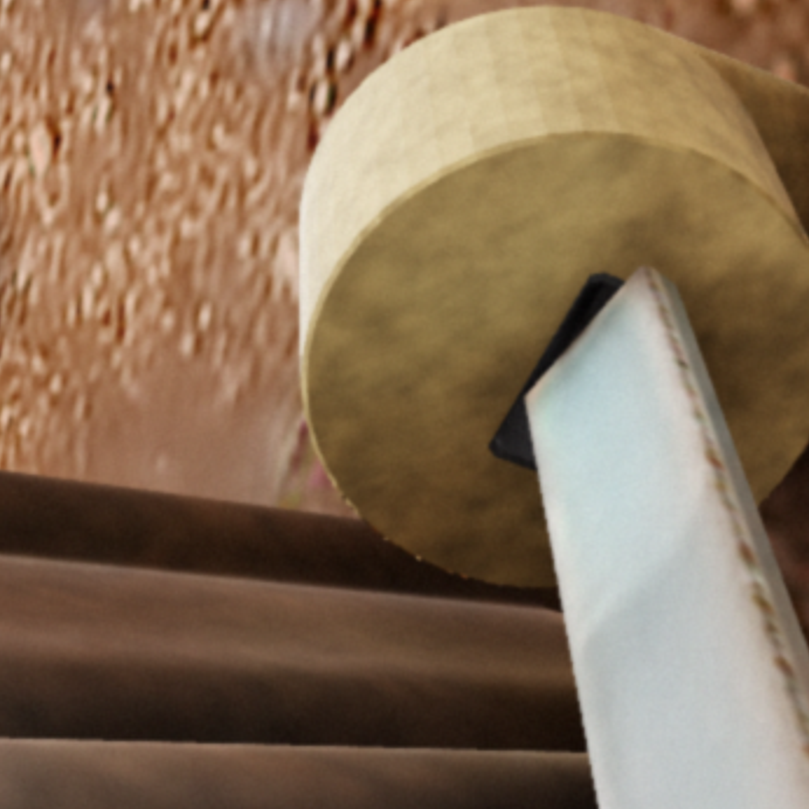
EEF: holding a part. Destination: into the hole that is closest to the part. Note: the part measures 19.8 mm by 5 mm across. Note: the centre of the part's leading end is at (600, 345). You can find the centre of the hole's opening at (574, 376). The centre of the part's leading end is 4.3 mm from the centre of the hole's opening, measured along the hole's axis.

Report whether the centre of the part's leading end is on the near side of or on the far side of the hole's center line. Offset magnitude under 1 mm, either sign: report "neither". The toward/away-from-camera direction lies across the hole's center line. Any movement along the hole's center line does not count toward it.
near side

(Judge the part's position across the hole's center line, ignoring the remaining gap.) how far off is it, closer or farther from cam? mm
closer, 5.8 mm

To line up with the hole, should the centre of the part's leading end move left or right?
left

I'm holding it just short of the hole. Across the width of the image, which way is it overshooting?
To the right.

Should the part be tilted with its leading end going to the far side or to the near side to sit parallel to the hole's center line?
near side

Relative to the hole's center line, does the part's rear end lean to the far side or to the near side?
near side

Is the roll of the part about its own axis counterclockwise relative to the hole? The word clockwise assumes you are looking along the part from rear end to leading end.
no

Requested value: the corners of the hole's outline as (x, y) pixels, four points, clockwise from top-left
(592, 277), (659, 304), (557, 470), (491, 446)

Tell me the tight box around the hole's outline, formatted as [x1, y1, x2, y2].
[491, 277, 659, 470]

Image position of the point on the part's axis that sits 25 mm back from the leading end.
(633, 469)

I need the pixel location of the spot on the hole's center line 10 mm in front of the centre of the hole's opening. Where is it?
(587, 429)

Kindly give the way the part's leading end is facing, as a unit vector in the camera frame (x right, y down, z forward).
[-0.15, -0.37, 0.92]

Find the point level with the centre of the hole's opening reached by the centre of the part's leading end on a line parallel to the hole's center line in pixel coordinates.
(594, 323)
